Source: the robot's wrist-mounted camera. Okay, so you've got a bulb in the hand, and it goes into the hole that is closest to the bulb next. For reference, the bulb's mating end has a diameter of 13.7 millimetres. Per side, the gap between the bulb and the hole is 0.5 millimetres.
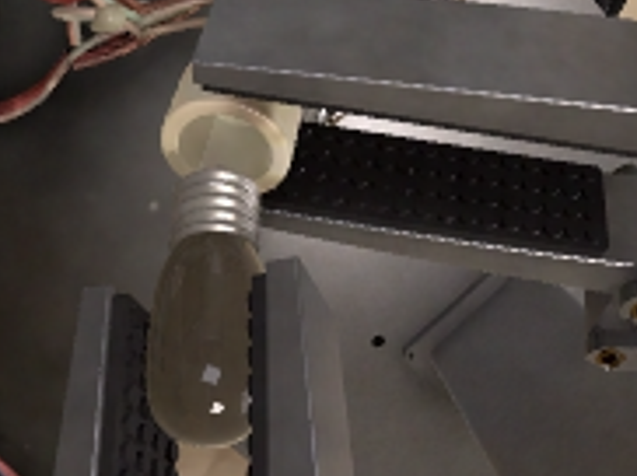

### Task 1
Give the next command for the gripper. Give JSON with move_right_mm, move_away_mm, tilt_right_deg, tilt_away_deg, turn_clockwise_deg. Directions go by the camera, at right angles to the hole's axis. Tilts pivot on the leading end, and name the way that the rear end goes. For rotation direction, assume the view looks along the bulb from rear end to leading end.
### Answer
{"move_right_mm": 0.1, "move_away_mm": -1.9, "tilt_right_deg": -12, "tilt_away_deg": -5, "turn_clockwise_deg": 0}

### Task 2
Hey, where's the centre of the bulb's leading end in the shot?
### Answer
[217, 170]

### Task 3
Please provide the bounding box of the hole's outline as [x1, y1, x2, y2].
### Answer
[177, 115, 270, 186]

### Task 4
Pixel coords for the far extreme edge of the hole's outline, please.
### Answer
[214, 183]

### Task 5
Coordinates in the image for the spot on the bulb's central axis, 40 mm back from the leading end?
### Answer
[208, 404]

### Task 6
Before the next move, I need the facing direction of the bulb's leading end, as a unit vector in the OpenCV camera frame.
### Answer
[0.05, -0.71, 0.70]

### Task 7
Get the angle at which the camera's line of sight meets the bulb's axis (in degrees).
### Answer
52 deg

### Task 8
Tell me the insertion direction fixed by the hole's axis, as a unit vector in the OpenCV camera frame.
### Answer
[0.24, -0.60, 0.76]

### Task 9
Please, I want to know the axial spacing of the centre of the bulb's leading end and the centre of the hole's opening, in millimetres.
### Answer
2.4 mm

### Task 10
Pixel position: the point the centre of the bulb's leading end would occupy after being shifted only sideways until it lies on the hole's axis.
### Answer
[220, 162]

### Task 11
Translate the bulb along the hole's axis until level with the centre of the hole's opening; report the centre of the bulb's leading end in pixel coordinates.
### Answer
[220, 160]

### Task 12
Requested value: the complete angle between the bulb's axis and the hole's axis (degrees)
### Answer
13 deg
